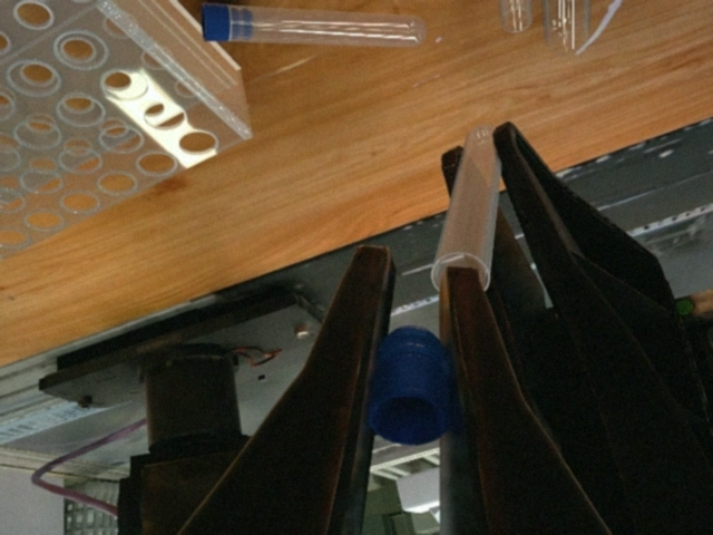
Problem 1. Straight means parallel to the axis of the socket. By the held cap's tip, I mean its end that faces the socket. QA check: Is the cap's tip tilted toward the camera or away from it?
The tip is tilted 4° toward the camera.

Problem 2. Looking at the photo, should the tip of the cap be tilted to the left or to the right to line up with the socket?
To the right.

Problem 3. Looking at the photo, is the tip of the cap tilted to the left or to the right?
To the left.

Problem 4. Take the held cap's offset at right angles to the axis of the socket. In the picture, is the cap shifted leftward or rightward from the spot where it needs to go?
It's shifted leftward.

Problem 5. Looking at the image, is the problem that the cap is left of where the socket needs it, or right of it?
It's left of it.

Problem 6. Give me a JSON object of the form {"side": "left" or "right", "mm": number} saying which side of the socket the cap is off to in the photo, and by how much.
{"side": "left", "mm": 6.2}

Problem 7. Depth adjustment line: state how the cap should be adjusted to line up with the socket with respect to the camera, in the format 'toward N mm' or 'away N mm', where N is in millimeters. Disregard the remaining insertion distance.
away 1.4 mm

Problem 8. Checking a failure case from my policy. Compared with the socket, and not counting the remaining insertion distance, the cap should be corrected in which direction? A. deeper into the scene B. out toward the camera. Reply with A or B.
A
